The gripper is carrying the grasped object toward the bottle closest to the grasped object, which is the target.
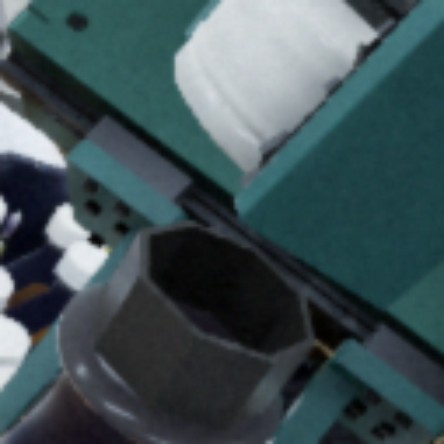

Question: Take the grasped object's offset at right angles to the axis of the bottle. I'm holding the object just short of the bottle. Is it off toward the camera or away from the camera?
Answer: It's off toward the camera.

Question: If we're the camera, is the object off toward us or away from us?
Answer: toward us

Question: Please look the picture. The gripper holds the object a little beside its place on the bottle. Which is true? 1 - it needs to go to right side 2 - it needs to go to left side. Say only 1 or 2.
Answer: 1

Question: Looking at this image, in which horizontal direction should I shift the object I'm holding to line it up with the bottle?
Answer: To the right.

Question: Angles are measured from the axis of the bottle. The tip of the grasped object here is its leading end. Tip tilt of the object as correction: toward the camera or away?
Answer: As correction, the tip should be tilted 4° away from the camera.

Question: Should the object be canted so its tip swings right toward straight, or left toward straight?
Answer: Right

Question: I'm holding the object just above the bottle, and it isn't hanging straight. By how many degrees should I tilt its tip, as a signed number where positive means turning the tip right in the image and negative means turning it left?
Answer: 9°
